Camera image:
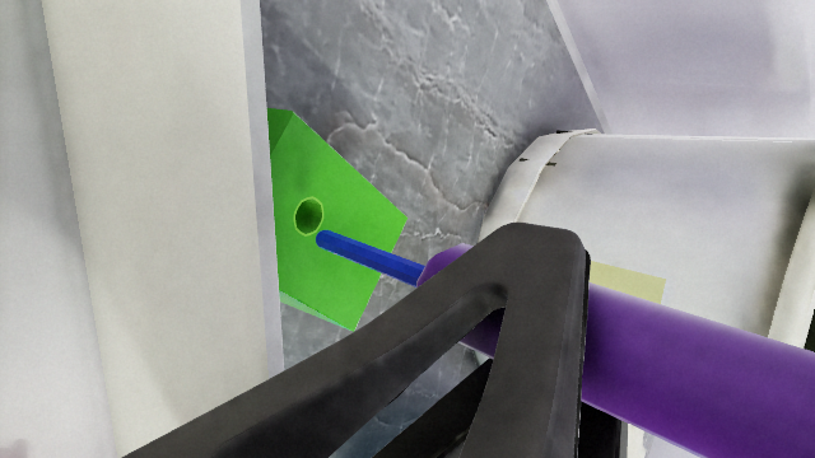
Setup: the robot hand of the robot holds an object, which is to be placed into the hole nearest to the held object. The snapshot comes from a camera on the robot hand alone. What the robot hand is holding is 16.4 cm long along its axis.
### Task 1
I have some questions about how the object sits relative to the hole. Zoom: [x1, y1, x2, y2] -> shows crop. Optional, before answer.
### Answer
[240, 140, 420, 320]
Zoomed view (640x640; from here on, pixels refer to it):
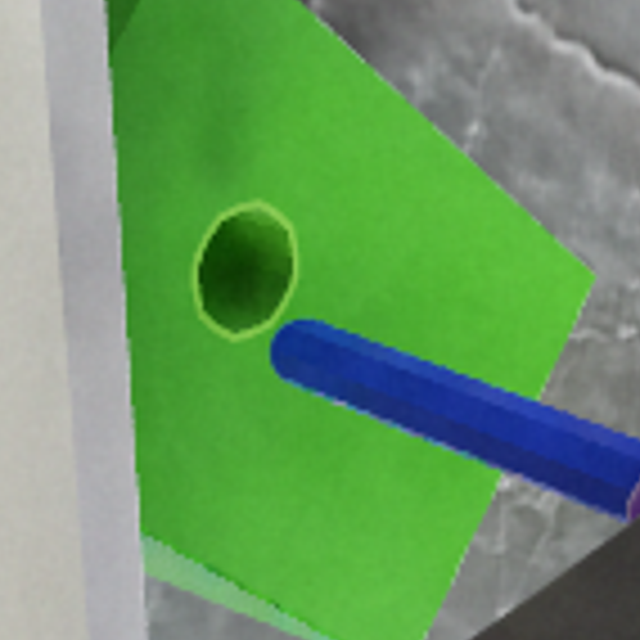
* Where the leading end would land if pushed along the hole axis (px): [190, 317]

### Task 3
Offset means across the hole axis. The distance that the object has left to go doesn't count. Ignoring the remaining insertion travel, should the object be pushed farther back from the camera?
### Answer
Yes.
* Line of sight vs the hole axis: 43 degrees
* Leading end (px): [284, 345]

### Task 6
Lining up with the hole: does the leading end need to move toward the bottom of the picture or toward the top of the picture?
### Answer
Up

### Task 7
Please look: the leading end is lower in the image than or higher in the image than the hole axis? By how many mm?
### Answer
Lower, 4.6 mm
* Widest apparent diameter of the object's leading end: 62 px
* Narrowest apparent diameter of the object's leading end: 50 px
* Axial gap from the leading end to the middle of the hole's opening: 10.6 mm
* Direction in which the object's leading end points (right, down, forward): [-0.66, -0.21, 0.72]

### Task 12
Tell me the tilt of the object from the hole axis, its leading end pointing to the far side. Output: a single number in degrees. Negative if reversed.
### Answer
8

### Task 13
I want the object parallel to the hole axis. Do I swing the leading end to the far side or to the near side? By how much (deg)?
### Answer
Near side, 8 degrees
